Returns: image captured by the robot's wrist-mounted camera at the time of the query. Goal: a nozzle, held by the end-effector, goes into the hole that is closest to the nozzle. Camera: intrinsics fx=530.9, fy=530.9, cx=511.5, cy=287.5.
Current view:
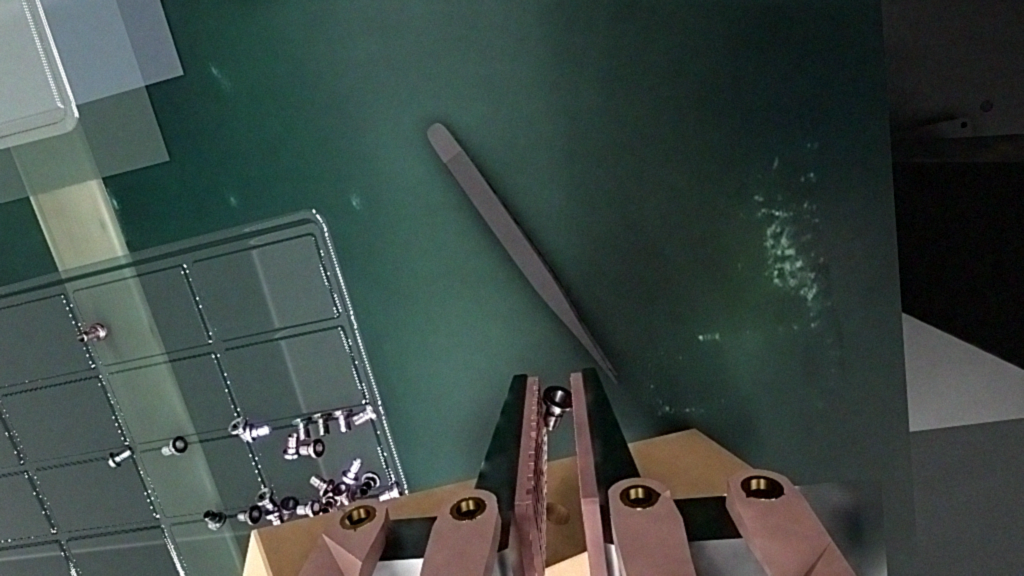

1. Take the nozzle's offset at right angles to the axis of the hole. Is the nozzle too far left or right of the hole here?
left

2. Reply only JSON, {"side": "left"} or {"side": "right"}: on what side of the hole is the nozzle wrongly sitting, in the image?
{"side": "left"}

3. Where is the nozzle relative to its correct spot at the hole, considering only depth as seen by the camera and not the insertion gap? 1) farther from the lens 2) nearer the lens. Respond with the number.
2

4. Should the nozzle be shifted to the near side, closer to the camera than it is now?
No

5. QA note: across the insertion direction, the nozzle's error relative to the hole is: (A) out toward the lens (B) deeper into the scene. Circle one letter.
A

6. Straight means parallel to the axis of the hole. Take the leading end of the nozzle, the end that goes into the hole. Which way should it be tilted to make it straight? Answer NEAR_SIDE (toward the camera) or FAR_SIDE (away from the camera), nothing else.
NEAR_SIDE

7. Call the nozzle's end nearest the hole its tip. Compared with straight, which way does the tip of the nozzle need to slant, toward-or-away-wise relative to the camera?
Toward the camera
